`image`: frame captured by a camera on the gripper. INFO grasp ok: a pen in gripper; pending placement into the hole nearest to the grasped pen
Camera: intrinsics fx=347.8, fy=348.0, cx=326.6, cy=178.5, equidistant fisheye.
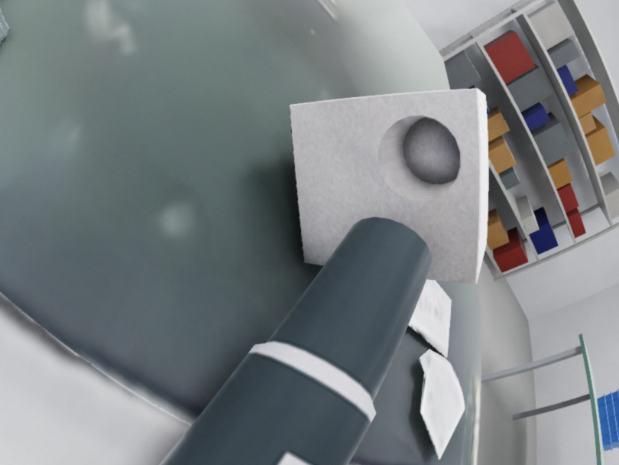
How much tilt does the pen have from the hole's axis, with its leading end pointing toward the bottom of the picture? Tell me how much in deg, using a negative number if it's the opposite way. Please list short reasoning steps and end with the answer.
Leading end at (388, 252)
30 mm back along its center line: (321, 368)
If it were straight, that would be at (317, 323)
The difference has a component of 54.5 px toward the bottom of the picture
At about 4.65 px/mm, that's 54.5 / 4.65 = 11.7 mm
Its back end leans asin(11.7 / 30) = 23° that way, so its leading end points toward the top of the picture
=> -23
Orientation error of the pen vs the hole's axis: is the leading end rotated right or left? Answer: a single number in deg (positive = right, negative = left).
2
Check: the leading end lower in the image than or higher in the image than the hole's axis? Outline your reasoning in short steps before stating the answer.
Leading end at (388, 252), hole at (418, 158)
Gap along the axis ≈ 26.5 mm
Pushed straight in, it lands at (419, 218)
Its miss has a component of 59.4 px toward the bottom of the picture
Scale that way ≈ 3.47 px/mm
Offset = 59.4 / 3.47 = 17.1 mm
=> Lower
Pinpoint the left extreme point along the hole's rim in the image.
(377, 155)
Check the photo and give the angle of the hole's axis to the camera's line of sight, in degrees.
17°
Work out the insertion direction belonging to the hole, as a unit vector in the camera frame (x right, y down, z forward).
[0.49, -0.18, 0.85]
